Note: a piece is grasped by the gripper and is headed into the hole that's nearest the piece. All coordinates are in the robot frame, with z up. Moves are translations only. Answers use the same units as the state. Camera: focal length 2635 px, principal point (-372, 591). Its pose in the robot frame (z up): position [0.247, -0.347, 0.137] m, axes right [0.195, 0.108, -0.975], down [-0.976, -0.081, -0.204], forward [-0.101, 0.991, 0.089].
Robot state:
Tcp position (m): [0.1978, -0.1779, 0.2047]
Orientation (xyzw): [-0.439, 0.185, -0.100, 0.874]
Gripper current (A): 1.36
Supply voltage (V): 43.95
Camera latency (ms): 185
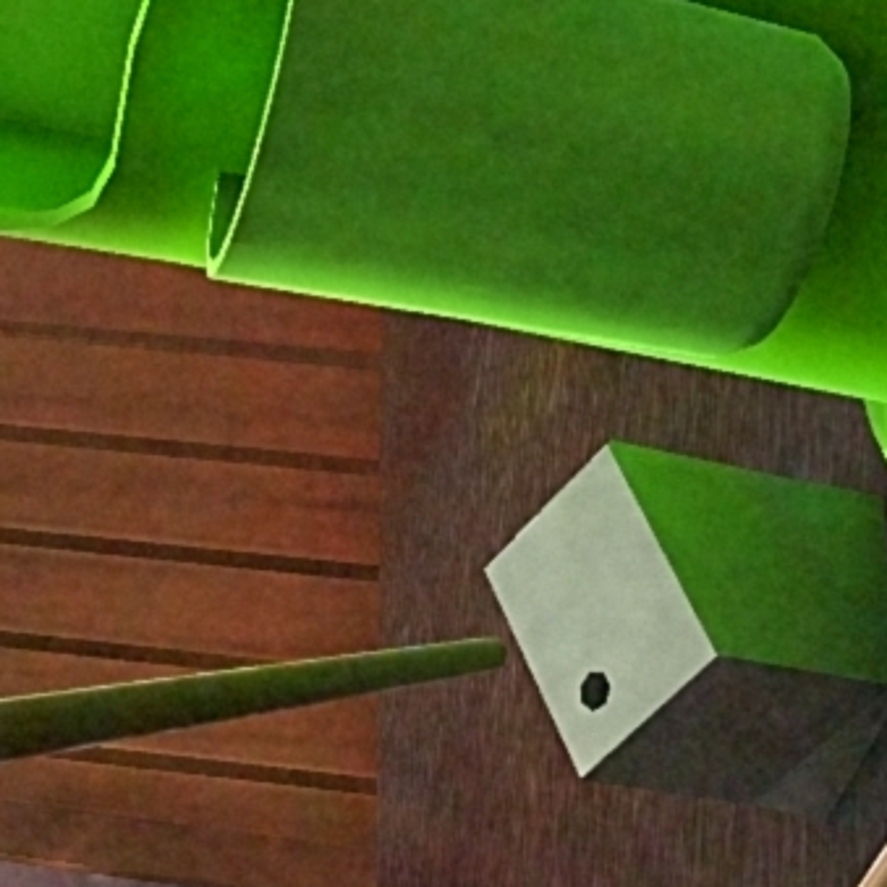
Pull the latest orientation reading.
[-0.439, 0.185, -0.100, 0.874]

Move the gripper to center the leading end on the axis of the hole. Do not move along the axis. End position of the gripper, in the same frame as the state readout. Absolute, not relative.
[0.1947, -0.1725, 0.2076]
